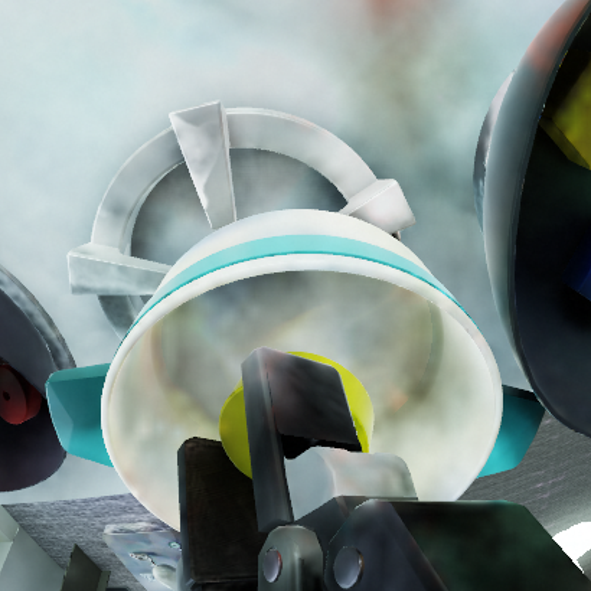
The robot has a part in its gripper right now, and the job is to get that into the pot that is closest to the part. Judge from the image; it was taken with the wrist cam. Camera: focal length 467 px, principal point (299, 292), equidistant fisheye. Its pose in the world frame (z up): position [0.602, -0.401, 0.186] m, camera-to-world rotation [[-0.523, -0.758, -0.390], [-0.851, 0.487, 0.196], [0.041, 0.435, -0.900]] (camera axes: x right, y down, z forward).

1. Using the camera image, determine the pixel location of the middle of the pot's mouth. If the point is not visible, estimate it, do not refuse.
(305, 455)
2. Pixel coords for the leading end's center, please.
(303, 412)
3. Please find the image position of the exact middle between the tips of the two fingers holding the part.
(254, 405)
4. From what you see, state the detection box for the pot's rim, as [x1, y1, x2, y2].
[108, 270, 495, 558]
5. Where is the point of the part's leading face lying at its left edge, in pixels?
(236, 405)
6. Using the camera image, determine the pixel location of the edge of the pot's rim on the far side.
(312, 557)
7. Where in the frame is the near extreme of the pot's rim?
(291, 271)
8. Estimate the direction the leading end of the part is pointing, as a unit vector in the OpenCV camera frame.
[0.23, -0.36, 0.90]
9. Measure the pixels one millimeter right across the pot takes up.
3.4
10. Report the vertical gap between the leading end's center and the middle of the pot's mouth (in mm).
5.8 mm
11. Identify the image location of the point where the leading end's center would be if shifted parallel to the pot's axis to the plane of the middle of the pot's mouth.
(302, 398)
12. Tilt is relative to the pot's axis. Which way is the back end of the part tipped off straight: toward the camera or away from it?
The back end is tipped toward the camera.
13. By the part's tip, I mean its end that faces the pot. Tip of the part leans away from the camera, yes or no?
Yes
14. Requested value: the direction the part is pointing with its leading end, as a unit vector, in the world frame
[-0.20, -0.19, -0.96]
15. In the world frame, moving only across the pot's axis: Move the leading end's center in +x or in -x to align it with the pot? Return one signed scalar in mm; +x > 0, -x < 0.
-19.2
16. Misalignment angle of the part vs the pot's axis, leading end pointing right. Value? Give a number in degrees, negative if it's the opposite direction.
16
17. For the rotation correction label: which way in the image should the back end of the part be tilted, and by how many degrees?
Right, 16°
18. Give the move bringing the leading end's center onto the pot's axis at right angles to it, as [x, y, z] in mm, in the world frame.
[-19.2, 10.7, 0.0]
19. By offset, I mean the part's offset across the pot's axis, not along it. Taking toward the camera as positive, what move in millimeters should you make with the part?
-22.0 mm
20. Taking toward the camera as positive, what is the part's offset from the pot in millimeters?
22.0 mm
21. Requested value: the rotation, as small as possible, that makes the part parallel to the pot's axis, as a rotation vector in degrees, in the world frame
[11, -12, 0]
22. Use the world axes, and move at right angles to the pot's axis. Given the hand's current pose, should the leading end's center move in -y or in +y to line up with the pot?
+y
